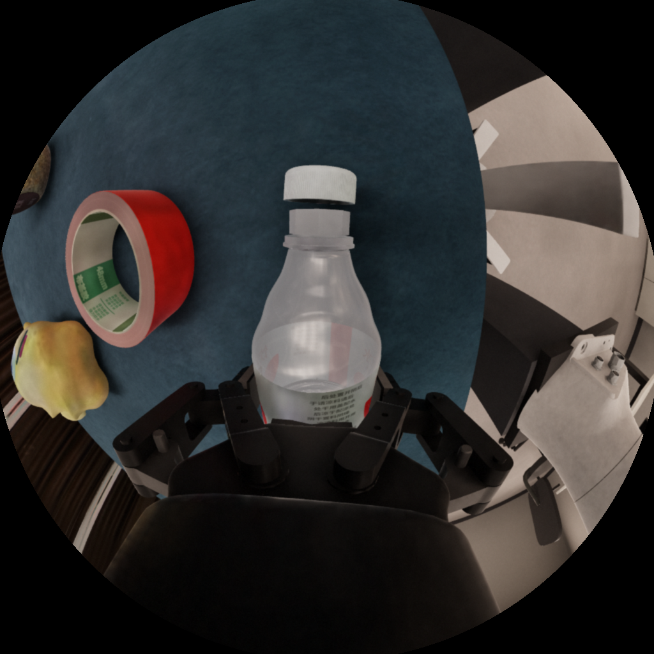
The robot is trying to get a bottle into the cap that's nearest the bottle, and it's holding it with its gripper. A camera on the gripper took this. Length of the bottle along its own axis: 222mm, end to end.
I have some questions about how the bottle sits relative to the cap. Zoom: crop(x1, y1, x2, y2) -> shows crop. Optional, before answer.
crop(190, 130, 400, 340)
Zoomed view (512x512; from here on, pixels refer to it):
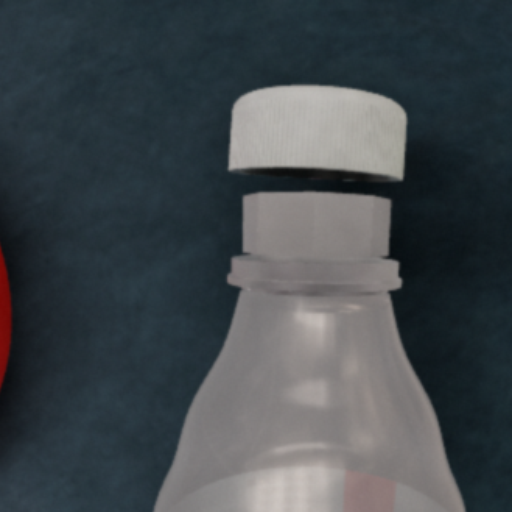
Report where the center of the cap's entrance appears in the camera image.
(315, 173)
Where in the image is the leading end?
(317, 195)
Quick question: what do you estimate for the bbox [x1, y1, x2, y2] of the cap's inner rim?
[239, 167, 391, 180]
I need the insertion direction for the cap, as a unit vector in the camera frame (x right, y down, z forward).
[0.06, -0.89, -0.46]
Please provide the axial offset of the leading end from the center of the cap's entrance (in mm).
4.2 mm
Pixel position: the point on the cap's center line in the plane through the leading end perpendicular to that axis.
(314, 195)
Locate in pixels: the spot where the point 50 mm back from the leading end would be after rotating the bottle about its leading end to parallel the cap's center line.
(303, 448)
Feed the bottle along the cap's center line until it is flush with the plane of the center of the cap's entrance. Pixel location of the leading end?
(318, 173)
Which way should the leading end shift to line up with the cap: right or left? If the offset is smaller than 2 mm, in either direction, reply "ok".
ok
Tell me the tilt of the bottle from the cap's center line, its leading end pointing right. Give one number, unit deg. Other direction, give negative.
-1
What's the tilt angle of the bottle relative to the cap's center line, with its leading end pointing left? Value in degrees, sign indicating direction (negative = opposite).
1
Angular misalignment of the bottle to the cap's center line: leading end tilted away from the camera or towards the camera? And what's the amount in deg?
away, 1°
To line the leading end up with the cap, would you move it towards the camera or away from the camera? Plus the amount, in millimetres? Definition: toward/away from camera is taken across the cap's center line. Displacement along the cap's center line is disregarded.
Unclear from this view: somewhere between 5.0 mm towards and 15.0 mm away. A closer look or another angle would help.
